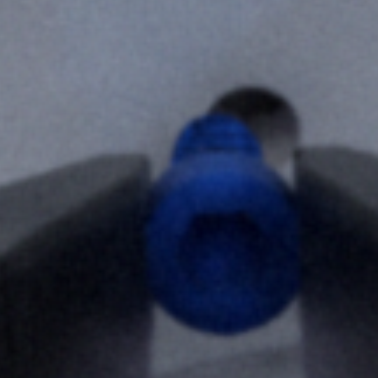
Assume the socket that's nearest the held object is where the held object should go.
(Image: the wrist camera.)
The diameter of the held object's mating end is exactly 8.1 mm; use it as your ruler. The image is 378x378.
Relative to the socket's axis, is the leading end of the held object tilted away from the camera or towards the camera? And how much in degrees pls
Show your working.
If it were straight, the held object would be seen about 25° from end-on
It's seen about 16° from end-on
Its tail end leans 25 - 16 = 9° towards the camera, so its leading end points away from the camera
Answer: 9° away

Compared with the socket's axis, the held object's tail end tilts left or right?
right

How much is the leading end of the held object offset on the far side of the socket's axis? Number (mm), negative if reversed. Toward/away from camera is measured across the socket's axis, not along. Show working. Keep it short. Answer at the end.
Leading end at [217, 156], socket at [250, 133]
Gap along the axis ≈ 8.4 mm
Pushed straight in, it lands at [220, 118]
Its miss has a component of 13.3 px towards the camera
Scale that way ≈ 9.85 px/mm
Offset = 13.3 / 9.85 = 1.4 mm
Answer: -1.4

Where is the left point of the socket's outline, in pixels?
[202, 130]

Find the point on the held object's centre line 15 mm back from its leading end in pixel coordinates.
[220, 206]

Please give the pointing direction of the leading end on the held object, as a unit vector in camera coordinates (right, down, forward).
[-0.07, -0.12, 0.99]

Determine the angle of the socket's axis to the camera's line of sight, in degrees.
24

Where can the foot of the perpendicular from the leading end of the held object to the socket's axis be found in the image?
[249, 172]
